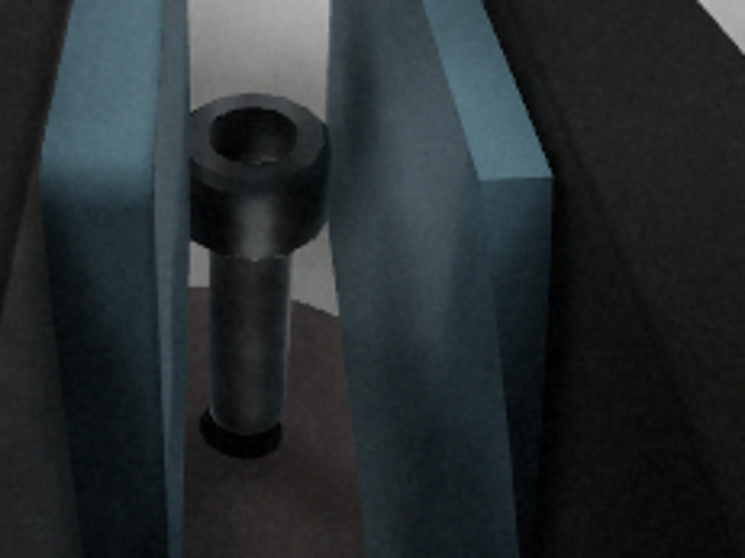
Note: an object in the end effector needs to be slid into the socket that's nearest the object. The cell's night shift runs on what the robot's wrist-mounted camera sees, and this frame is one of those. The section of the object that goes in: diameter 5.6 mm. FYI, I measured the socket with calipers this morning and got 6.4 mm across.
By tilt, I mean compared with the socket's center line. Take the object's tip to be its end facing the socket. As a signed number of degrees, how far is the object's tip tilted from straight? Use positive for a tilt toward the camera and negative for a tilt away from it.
-8.3°
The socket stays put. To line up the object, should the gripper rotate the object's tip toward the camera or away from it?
Rotate the tip 8.3° toward the camera.
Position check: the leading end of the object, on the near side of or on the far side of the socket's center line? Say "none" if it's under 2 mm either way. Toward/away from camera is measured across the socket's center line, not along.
none
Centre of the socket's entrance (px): (241, 429)
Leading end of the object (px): (246, 409)
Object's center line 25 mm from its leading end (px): (253, 147)
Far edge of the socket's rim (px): (248, 401)
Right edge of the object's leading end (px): (284, 415)
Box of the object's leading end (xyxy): [209, 382, 284, 438]
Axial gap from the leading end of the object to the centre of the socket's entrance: 2.3 mm
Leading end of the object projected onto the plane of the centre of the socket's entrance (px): (241, 430)
